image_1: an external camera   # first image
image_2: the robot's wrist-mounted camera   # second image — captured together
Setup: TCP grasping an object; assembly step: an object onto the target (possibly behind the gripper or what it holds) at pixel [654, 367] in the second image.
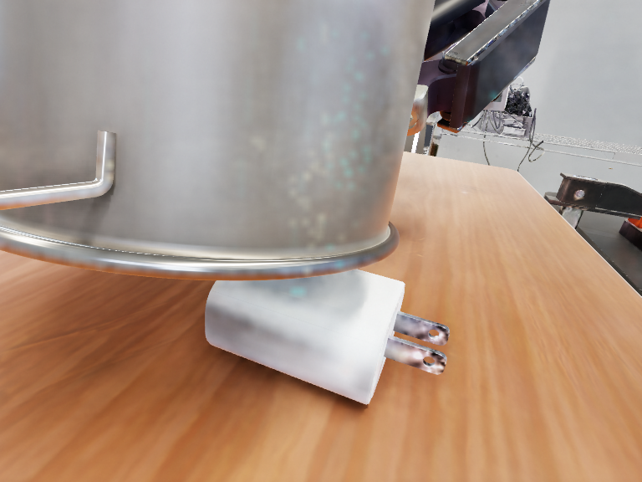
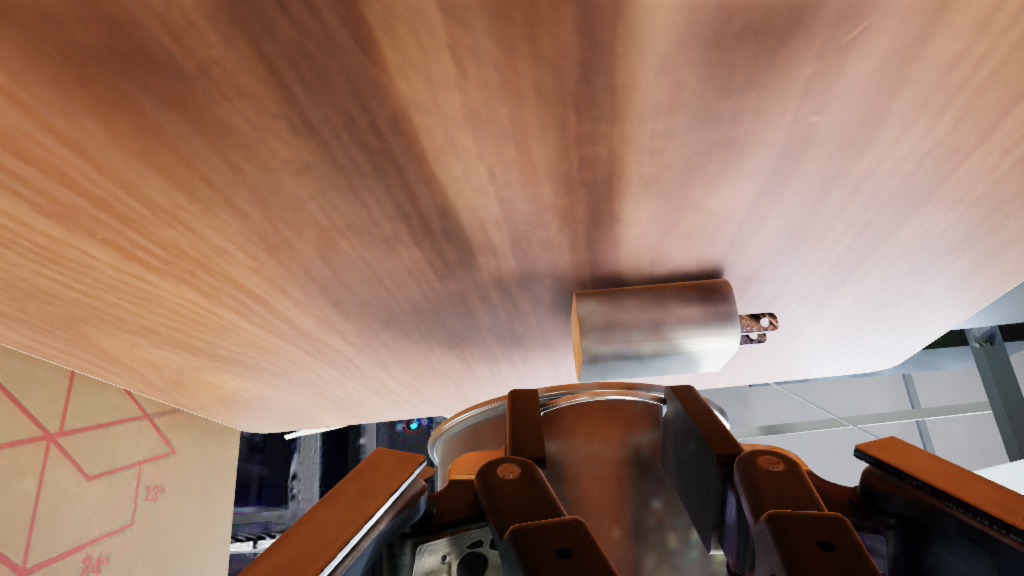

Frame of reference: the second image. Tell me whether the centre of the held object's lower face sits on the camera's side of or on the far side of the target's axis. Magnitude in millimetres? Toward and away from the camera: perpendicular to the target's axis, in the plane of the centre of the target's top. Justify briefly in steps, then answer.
The second image: leading end at (576, 440), target at (654, 367)
The first image: leading end at (209, 209), target at (315, 278)
Let g be the gap along the axis, d the offset away from the second image's camera, and s the offset to the right in the second image
s ≈ -27.4 mm
In the second image it looks 19.8 mm out along the axis: 0.97 g + 0.25 d + 0.02 s = 19.8
In the first image it looks 14.0 mm out along the axis: 0.88 g - 0.47 d - 0.1 s = 14.0
Solving: g = 18.3 mm, d = 10.3 mm
Answer: Far side, 10.3 mm
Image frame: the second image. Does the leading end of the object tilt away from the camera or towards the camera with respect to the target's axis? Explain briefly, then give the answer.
If it were straight, the object would be seen about 81° from end-on
It's seen about 72° from end-on
Its rear end leans 81 - 72 = 9° towards the camera, so its leading end points away from the camera
Answer: Away
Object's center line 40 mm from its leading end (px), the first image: (223, 38)
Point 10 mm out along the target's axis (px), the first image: (319, 246)
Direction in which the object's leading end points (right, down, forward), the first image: [-0.15, 0.96, 0.25]
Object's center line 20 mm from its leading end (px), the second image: (583, 503)
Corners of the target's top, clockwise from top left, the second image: (580, 361), (742, 347), (718, 373), (576, 385)
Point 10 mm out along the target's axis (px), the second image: (659, 399)
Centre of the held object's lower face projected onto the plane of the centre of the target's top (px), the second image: (570, 385)
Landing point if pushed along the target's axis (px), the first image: (209, 272)
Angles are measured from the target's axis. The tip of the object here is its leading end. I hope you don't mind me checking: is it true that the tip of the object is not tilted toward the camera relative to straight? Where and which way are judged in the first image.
No
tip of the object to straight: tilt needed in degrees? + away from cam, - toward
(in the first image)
+8°
